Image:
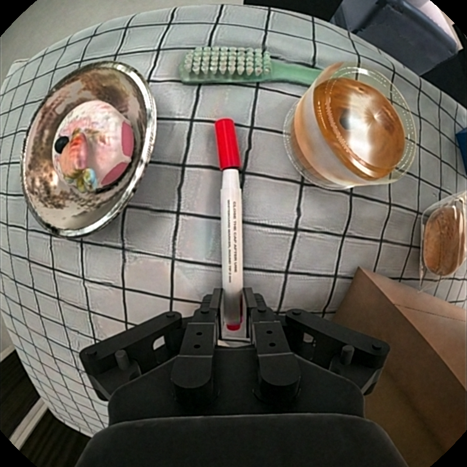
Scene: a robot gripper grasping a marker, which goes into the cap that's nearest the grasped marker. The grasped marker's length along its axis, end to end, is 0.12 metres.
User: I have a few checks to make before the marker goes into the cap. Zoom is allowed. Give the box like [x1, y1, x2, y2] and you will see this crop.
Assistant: [170, 160, 270, 260]
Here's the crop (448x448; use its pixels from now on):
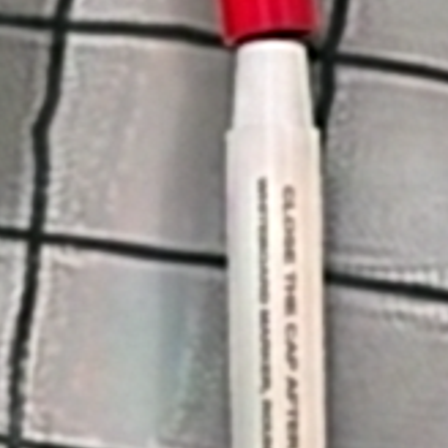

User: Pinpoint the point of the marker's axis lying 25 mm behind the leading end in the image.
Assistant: (274, 199)

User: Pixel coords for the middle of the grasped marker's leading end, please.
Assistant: (271, 48)

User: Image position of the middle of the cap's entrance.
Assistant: (272, 36)

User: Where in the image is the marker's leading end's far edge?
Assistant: (272, 56)

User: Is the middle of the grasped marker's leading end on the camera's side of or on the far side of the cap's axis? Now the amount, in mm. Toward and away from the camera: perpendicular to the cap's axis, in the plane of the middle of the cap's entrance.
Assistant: Unclear from this view: somewhere between 10 mm to the camera's side and 3 mm to the far side. I'd look again from closer, or from another side.

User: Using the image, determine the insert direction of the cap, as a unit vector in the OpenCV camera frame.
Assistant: [-0.14, -0.98, -0.16]

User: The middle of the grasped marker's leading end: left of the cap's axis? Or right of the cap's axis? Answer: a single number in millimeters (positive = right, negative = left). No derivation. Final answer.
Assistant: 0

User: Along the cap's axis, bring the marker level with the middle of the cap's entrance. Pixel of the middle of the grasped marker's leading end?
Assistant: (269, 35)

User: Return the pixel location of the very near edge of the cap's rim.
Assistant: (271, 31)

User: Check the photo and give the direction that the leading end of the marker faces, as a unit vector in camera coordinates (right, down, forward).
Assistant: [-0.02, -1.00, -0.04]

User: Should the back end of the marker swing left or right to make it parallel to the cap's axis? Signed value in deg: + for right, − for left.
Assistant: +7

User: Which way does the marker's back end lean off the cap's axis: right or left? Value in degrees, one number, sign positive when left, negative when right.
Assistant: +7

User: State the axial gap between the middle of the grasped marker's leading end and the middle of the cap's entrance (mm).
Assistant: 2

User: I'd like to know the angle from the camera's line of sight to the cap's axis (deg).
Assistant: 82
